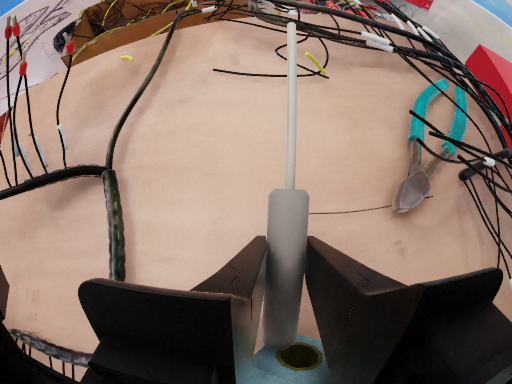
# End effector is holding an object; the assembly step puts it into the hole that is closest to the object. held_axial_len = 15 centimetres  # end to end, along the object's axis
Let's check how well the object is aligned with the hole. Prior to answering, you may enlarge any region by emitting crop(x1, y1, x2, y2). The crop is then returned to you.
crop(210, 184, 410, 384)
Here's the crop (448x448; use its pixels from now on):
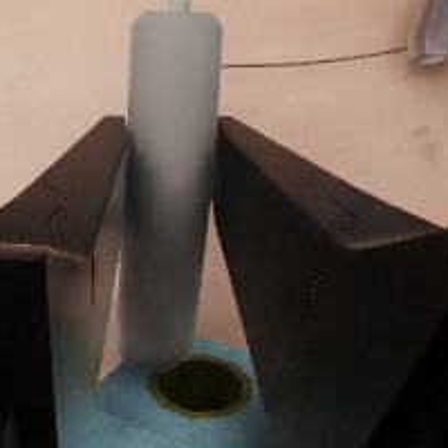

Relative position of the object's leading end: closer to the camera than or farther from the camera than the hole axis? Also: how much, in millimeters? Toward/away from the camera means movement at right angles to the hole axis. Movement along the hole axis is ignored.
8.0 mm farther

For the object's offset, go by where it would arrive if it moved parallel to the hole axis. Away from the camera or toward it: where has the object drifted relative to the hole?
Away from it

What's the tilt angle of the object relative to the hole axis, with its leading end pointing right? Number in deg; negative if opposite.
+1

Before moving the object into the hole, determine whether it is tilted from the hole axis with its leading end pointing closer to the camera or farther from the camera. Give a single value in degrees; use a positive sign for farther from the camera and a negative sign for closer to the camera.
+1

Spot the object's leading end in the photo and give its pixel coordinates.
(153, 355)

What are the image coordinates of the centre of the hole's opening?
(200, 384)

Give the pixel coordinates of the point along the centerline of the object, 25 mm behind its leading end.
(162, 257)

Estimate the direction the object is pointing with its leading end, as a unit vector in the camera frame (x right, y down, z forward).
[-0.04, 1.00, 0.05]

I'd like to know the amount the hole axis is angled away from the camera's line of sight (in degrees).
50

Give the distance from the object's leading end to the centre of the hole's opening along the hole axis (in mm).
0.4

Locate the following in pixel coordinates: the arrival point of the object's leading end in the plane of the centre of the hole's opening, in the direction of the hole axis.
(153, 356)

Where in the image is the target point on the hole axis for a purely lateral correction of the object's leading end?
(200, 382)
